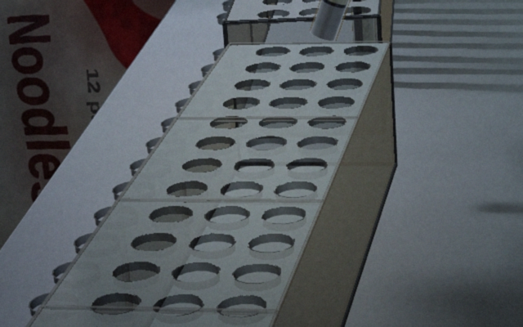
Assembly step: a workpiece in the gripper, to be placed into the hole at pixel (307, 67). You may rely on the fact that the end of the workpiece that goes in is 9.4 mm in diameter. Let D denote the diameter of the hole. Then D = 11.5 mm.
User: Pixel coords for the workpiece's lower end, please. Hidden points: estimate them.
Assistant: (322, 35)

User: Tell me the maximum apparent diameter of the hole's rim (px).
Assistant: 34

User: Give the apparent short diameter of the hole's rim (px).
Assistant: 10

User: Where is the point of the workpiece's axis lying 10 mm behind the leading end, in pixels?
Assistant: (332, 8)

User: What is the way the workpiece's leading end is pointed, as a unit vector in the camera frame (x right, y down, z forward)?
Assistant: [-0.31, 0.89, 0.35]

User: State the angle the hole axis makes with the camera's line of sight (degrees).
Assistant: 74

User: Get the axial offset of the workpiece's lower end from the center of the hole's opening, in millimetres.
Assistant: 11

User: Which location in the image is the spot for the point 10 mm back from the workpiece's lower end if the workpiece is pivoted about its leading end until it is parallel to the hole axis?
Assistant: (321, 6)

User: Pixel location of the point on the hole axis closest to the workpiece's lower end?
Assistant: (305, 36)

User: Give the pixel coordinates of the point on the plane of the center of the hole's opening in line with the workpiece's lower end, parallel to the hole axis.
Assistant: (324, 67)

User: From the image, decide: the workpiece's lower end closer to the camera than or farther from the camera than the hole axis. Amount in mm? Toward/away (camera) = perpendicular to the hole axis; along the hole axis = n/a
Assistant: 1 mm closer

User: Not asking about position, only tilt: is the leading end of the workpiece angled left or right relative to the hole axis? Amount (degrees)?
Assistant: 22° left

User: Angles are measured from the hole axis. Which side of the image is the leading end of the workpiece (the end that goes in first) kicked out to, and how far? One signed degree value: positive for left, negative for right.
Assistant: 22°
